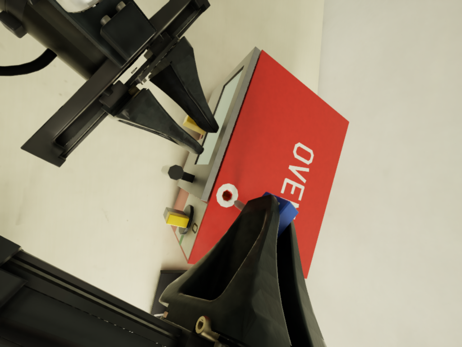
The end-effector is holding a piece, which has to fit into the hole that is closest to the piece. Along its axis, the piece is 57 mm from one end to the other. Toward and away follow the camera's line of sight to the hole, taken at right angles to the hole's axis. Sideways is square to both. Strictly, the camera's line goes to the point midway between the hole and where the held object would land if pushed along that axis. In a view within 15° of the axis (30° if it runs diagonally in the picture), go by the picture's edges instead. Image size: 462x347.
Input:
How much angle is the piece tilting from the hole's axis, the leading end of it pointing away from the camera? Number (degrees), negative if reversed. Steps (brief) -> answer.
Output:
If it were straight, the piece would be seen about 30° from end-on
It's seen about 29° from end-on
Its rear end leans 30 - 29 = 1° toward the camera, so its leading end points away from the camera
Answer: 1
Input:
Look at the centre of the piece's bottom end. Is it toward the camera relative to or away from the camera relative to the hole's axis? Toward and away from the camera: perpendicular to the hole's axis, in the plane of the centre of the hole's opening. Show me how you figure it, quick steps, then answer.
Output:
Leading end at (235, 201), hole at (227, 195)
Gap along the axis ≈ 3.1 mm
Pushed straight in, it lands at (233, 201)
Its miss has a component of 7.5 px away from the camera
Scale that way ≈ 1.03 px/mm
Offset = 7.5 / 1.03 = 7.3 mm
Answer: Away
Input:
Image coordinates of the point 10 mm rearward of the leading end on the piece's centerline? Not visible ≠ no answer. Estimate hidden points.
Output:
(240, 205)
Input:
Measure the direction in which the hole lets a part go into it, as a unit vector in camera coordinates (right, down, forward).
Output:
[-0.44, -0.04, 0.90]
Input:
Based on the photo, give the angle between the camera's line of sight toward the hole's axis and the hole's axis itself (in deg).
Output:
27
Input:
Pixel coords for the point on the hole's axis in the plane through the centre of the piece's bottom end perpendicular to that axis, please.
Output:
(229, 196)
